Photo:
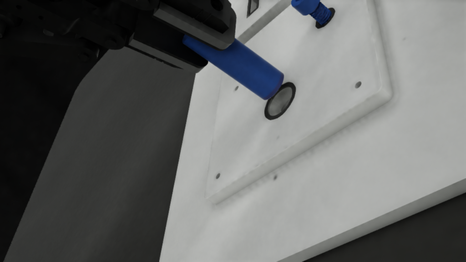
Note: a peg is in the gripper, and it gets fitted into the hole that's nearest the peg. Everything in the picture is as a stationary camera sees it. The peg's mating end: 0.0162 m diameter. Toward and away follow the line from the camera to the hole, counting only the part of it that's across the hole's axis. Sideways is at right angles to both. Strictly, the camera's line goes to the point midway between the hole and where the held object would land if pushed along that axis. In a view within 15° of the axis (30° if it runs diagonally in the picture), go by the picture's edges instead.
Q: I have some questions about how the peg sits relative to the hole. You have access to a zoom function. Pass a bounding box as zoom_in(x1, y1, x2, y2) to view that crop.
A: zoom_in(200, 0, 340, 140)
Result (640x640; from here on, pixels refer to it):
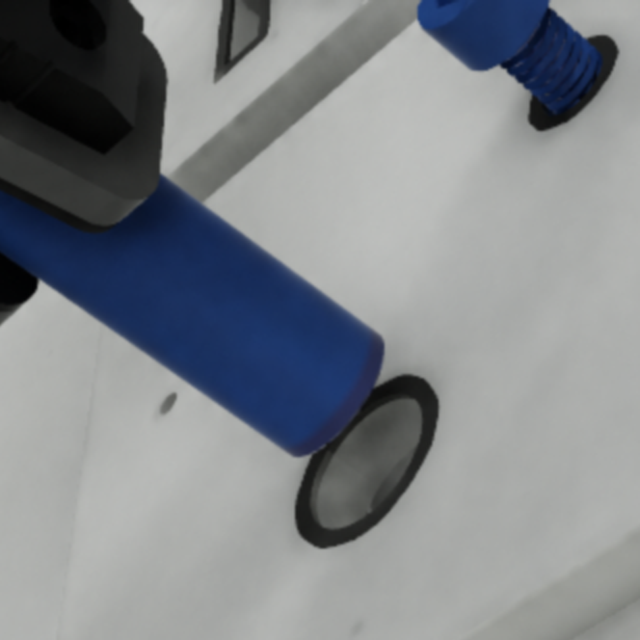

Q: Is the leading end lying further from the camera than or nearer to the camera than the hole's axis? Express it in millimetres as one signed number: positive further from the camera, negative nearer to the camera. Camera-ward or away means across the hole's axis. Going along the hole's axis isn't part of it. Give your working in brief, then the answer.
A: Leading end at (337, 397), hole at (365, 460)
Gap along the axis ≈ 6.4 mm
Pushed straight in, it lands at (379, 427)
Its miss has a component of 7.9 px further from the camera
Scale that way ≈ 4.43 px/mm
Offset = 7.9 / 4.43 = 1.8 mm
Final answer: 1.8

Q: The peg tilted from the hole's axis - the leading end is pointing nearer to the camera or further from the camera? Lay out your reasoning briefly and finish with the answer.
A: If it were straight, the peg would be seen about 62° from end-on
It's seen about 69° from end-on
Its tail end leans 69 - 62 = 7° further from the camera, so its leading end points nearer to the camera
Final answer: nearer
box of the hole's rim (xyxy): [310, 393, 421, 528]
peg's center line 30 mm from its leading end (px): (119, 238)
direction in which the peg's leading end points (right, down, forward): [0.78, 0.52, 0.34]
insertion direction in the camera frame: [0.75, 0.49, 0.45]
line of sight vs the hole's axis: 61°
